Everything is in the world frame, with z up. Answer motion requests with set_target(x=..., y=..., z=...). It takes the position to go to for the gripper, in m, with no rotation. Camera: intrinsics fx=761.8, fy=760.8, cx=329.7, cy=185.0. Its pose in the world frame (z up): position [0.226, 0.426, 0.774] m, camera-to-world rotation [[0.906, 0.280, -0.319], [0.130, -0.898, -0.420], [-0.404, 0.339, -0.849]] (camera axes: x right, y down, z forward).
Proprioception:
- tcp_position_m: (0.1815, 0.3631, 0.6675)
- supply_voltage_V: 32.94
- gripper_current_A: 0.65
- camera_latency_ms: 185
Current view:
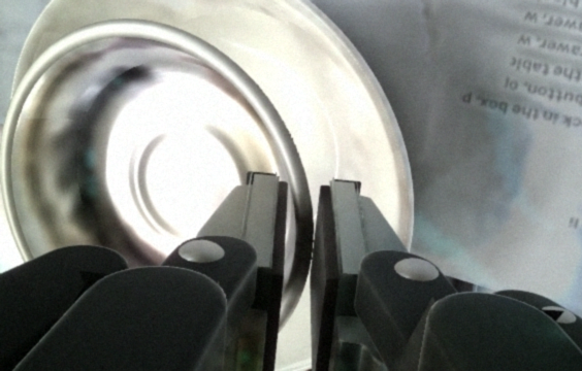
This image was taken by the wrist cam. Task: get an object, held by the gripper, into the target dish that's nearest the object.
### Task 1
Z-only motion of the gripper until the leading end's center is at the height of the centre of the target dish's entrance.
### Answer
set_target(x=0.1815, y=0.3631, z=0.6532)
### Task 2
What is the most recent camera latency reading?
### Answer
185 ms
